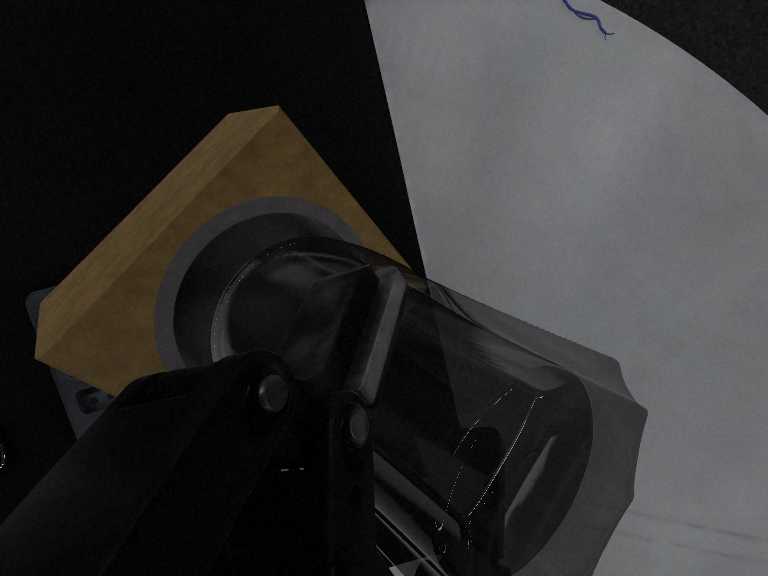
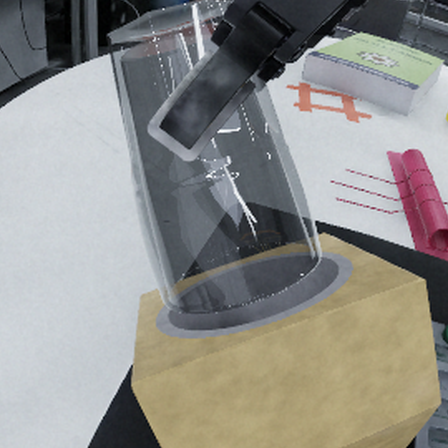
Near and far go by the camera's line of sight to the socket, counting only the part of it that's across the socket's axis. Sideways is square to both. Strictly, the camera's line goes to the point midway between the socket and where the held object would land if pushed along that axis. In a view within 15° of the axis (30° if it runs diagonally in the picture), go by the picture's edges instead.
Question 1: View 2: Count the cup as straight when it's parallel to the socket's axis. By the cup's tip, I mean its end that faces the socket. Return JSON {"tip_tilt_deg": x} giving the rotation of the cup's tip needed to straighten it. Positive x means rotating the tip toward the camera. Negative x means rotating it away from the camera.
{"tip_tilt_deg": 4}
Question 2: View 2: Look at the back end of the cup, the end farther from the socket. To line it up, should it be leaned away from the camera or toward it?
Away
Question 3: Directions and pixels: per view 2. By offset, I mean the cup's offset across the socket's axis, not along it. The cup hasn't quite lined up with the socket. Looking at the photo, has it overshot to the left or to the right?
It has overshot to the left.
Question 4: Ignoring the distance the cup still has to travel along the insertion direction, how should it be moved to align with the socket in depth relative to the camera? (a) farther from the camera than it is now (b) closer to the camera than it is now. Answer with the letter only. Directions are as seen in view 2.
b
